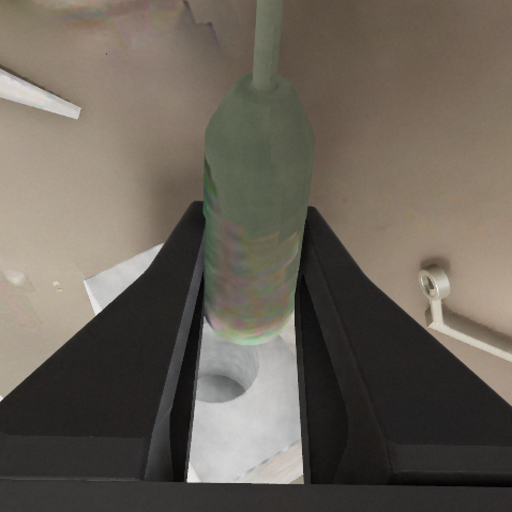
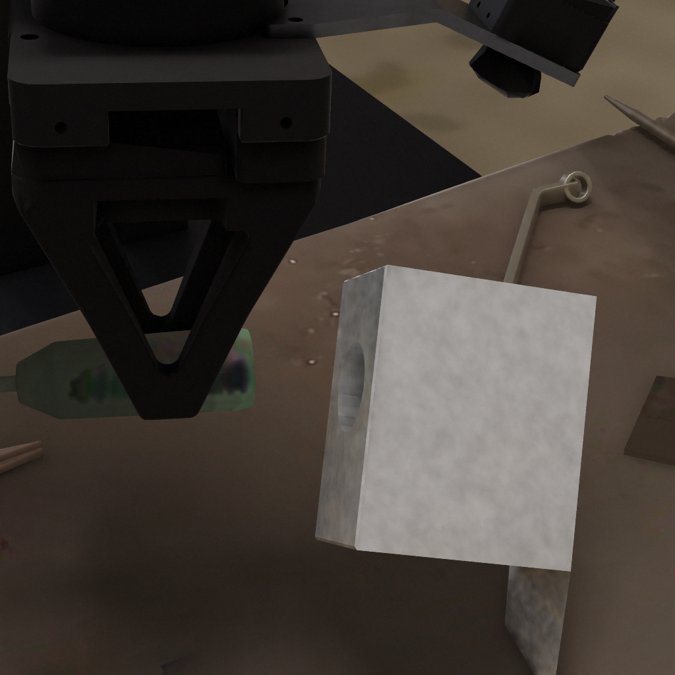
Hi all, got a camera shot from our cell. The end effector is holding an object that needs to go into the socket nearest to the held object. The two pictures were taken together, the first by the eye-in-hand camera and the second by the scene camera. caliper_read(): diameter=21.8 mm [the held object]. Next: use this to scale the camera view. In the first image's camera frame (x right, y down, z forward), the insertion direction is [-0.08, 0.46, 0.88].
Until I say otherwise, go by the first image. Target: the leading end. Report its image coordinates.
(247, 312)
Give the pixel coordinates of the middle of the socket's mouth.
(215, 361)
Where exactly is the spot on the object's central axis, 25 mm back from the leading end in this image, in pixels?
(253, 235)
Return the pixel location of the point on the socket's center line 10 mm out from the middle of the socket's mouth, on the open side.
(215, 346)
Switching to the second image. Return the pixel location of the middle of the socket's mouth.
(350, 386)
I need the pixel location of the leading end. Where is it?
(250, 367)
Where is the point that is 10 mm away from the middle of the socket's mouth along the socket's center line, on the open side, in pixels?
(313, 382)
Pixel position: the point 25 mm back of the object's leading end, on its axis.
(154, 374)
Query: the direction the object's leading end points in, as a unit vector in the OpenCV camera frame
[0.99, -0.06, 0.16]
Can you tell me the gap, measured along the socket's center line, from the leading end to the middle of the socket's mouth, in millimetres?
25.4
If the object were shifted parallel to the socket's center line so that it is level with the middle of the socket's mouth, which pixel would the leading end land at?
(344, 379)
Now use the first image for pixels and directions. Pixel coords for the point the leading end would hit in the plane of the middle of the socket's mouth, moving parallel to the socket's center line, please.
(243, 354)
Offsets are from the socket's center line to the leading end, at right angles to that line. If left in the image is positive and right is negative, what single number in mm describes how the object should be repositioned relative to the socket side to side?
+7.3 mm
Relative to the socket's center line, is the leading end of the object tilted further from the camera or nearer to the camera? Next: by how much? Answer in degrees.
13° nearer
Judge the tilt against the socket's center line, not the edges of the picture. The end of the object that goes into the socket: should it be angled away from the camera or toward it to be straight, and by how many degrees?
Away from the camera, 13°
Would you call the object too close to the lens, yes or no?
No
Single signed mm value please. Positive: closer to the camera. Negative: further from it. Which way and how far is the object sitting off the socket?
-2.4
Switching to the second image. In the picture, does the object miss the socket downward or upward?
It misses upward in the picture.
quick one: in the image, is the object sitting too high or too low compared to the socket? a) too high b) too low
a
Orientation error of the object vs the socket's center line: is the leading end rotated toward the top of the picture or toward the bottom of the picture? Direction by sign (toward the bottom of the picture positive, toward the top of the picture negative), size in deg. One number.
-11
